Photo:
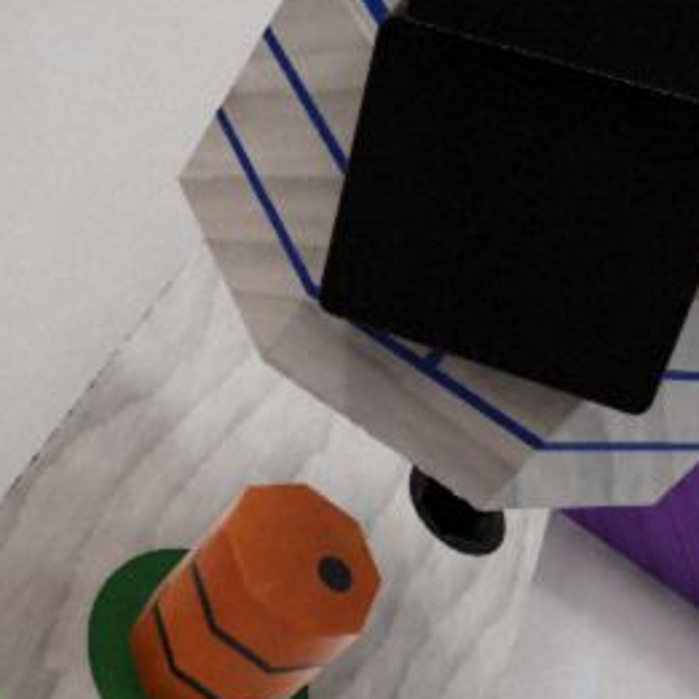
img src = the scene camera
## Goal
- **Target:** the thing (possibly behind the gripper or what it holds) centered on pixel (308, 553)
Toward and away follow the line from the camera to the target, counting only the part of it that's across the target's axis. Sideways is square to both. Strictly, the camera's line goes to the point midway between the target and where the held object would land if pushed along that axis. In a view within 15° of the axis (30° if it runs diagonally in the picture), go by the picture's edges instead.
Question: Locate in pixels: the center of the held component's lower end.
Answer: (437, 288)
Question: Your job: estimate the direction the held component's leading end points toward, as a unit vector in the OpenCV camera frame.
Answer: [-0.46, 0.70, 0.54]
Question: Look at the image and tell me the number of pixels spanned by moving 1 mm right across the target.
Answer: 11.6
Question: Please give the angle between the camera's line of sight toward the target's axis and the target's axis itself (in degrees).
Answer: 44
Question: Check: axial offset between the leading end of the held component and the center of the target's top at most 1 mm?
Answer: no
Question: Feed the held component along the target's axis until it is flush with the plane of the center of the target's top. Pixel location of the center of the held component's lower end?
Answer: (227, 525)
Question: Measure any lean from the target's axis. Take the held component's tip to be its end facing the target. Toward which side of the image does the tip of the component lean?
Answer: Right
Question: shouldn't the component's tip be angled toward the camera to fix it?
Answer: no
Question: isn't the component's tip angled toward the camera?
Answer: yes
